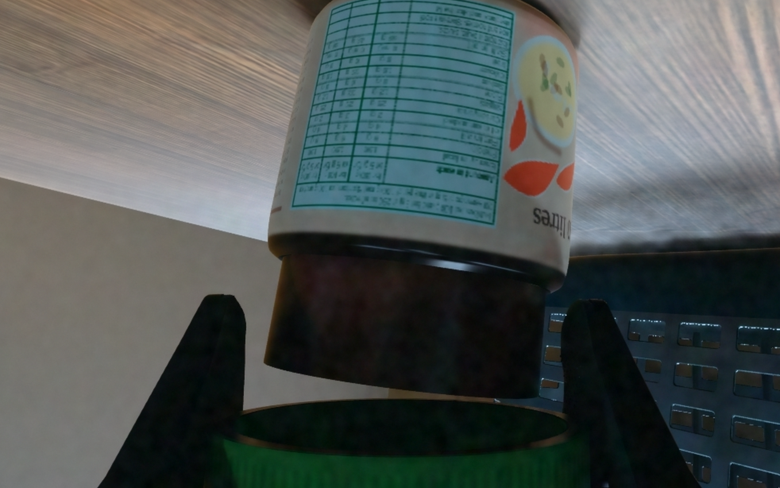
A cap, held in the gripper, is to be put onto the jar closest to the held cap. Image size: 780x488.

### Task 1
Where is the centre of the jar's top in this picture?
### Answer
(401, 377)
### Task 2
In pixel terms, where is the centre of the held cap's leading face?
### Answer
(402, 418)
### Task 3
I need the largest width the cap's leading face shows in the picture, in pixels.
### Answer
381 px
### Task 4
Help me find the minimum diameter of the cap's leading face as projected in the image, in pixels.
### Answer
59 px
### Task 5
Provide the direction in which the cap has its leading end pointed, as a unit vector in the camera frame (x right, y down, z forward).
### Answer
[0.01, -0.97, 0.24]
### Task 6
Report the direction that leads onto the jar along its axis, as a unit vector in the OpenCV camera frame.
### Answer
[0.12, -0.96, 0.25]
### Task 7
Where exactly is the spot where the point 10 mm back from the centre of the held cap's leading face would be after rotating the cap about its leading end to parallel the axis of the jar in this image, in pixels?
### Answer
(394, 477)
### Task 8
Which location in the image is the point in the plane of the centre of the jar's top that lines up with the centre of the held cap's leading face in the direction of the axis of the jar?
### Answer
(406, 385)
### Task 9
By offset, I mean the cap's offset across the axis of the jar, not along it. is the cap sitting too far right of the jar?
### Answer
yes
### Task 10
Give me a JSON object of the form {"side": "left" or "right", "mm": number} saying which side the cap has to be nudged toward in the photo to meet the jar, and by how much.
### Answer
{"side": "left", "mm": 1}
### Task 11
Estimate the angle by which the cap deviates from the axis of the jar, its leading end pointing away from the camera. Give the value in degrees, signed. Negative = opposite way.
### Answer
-1
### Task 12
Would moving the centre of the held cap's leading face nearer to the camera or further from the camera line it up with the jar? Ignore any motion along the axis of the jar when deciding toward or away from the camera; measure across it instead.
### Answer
further
